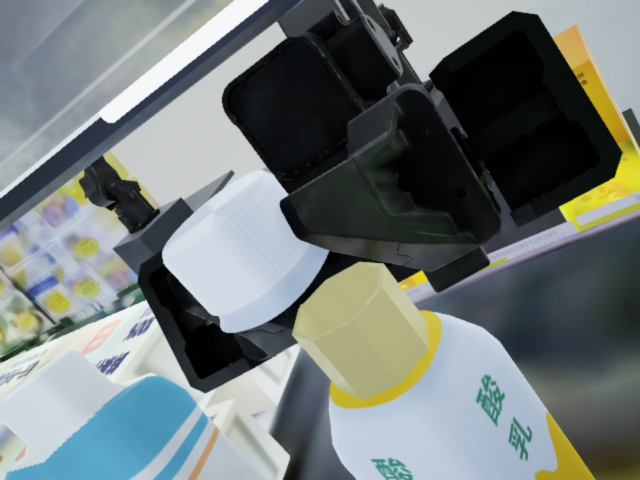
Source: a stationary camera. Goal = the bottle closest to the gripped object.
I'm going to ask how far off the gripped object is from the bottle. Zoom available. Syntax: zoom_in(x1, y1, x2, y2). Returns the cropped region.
zoom_in(190, 160, 480, 450)
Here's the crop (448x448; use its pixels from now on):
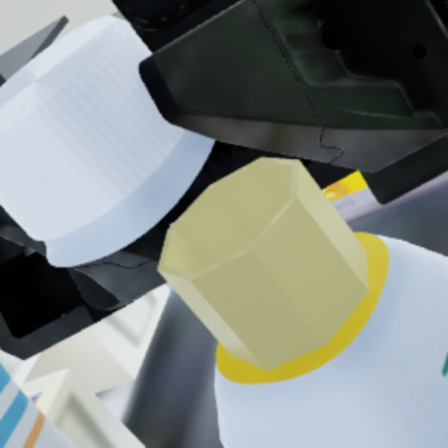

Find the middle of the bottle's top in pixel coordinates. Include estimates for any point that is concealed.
(227, 215)

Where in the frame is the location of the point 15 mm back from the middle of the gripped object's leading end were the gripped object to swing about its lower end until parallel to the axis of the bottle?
(78, 129)

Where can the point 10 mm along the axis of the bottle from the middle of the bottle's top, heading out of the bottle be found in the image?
(194, 174)

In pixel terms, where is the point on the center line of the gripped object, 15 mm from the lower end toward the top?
(77, 129)

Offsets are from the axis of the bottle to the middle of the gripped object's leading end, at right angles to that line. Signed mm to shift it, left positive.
-11 mm

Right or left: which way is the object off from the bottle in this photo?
It's off to the left.

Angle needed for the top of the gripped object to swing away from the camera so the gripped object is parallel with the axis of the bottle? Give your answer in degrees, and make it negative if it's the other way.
0

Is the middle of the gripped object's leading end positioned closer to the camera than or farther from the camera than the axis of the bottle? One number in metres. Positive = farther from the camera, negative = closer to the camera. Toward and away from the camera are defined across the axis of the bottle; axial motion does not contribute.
0.009

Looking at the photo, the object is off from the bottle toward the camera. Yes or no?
No

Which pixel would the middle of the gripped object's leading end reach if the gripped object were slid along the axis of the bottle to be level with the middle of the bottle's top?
(168, 236)
